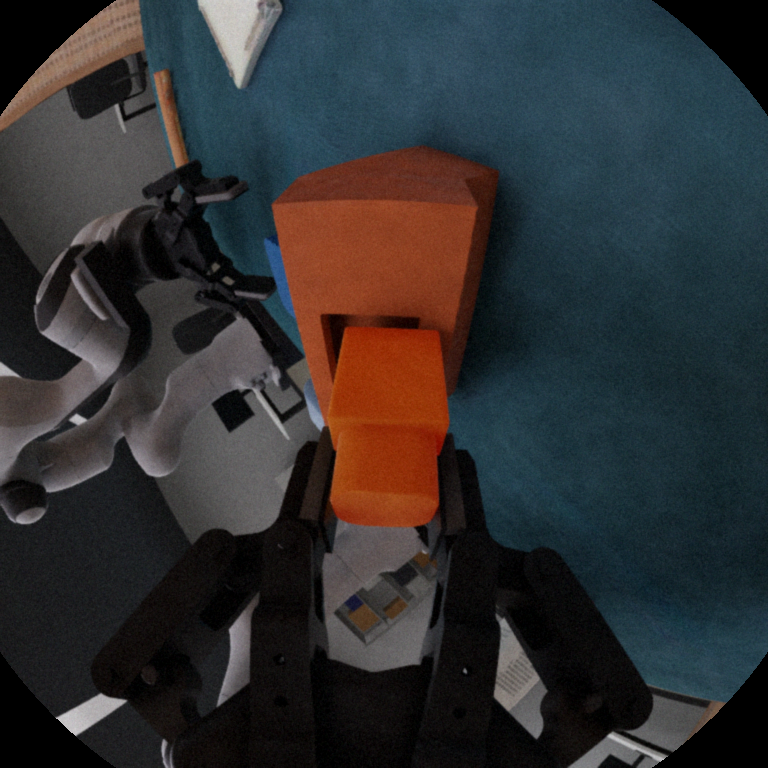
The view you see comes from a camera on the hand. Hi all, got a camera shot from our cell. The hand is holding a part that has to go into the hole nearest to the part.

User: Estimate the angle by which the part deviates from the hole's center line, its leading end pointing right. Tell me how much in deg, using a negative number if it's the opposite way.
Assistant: -1

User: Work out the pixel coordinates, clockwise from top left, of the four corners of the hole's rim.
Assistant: (319, 313), (422, 317), (409, 420), (339, 416)

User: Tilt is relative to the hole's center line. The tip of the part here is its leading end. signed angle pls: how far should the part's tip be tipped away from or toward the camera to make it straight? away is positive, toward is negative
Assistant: -4°

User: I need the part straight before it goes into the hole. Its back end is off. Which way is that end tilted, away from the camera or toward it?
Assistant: Toward the camera.

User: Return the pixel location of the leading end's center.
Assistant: (389, 389)

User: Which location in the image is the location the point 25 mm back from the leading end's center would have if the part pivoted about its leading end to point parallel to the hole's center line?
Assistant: (385, 444)

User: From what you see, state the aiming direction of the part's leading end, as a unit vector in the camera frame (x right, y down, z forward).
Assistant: [0.04, -0.74, 0.67]

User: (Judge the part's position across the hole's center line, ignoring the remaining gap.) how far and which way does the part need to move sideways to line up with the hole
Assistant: 7 mm left

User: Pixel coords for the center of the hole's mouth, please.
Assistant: (372, 376)

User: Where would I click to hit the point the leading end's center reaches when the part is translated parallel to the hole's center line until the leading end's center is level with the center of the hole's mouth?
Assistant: (389, 381)

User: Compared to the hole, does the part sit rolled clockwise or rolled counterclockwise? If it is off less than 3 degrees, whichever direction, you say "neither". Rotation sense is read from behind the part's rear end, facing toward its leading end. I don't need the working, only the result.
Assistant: neither

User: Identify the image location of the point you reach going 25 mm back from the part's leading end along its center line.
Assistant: (387, 442)

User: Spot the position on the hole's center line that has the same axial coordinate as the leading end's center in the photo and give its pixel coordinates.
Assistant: (371, 385)

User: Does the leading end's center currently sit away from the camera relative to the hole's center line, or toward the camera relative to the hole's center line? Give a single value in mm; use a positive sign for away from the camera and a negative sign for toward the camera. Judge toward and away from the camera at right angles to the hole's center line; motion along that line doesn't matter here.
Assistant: 2

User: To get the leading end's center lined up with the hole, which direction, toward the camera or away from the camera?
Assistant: toward
